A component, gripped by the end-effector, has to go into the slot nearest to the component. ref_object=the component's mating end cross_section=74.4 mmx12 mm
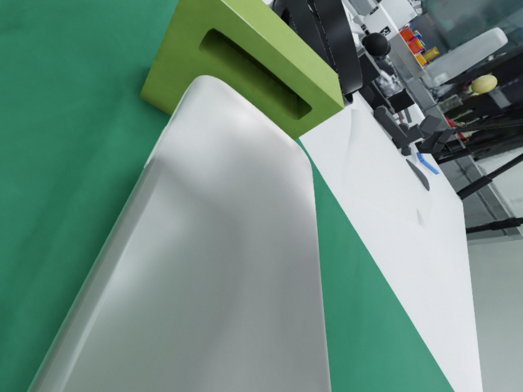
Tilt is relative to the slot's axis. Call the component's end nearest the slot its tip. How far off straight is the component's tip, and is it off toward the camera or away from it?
7°, away from the camera
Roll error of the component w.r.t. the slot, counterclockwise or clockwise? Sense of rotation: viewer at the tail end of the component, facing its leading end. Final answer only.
clockwise
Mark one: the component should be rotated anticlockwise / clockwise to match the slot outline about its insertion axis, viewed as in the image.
anticlockwise
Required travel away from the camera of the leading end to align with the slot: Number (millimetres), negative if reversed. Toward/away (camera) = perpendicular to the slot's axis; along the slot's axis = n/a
+2
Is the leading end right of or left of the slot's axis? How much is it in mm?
0 mm
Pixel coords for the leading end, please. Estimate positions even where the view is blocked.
(257, 120)
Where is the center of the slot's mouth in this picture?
(261, 81)
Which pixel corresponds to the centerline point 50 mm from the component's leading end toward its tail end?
(247, 204)
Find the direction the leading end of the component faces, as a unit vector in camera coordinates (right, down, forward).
[0.15, -0.78, 0.61]
